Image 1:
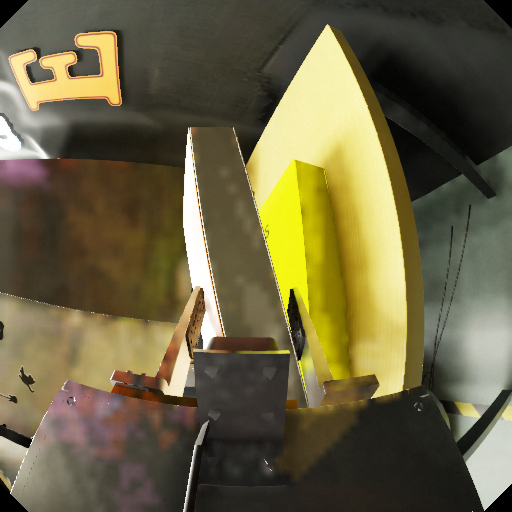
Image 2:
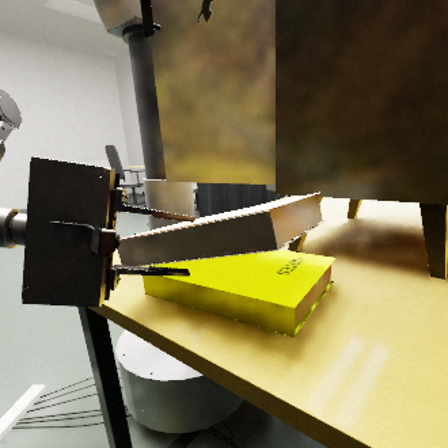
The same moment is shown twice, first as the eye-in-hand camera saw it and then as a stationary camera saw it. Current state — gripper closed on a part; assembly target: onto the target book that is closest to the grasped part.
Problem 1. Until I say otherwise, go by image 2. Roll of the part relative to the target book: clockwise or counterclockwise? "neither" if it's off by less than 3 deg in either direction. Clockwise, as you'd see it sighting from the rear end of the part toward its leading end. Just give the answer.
neither
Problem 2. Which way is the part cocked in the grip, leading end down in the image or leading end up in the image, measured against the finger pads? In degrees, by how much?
70 deg down
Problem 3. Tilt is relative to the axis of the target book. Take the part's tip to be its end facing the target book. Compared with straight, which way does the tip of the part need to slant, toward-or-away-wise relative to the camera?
Away from the camera
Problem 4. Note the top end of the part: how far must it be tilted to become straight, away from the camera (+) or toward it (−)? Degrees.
-9°
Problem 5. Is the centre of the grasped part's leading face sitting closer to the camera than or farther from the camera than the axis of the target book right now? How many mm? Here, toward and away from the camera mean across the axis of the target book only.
22 mm closer
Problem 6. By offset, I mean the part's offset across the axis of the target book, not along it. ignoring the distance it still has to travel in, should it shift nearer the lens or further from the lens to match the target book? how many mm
further from the lens, 22 mm
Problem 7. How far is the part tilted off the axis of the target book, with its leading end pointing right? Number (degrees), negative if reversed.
11
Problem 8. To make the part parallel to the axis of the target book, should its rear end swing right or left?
right
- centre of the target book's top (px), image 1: (266, 289)
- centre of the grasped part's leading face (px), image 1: (240, 284)
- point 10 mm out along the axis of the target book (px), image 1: (258, 288)
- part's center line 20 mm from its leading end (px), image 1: (220, 287)
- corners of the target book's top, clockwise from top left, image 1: (293, 158), (308, 415), (245, 384), (246, 229)
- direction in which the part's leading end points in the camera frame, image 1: [0.93, -0.12, 0.34]
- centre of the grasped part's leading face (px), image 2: (225, 244)
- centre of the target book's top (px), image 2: (240, 263)
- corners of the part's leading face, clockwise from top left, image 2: (122, 268), (198, 241), (326, 220), (278, 251)
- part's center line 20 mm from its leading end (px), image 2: (222, 230)
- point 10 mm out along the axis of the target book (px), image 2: (240, 257)
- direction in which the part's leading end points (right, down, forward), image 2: [0.22, 0.96, 0.16]
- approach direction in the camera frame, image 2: [0.04, 0.95, 0.32]
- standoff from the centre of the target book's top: 38 mm
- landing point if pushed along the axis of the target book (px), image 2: (226, 269)
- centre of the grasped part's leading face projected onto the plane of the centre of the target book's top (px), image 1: (277, 287)
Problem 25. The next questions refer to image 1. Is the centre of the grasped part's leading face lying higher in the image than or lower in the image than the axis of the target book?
higher
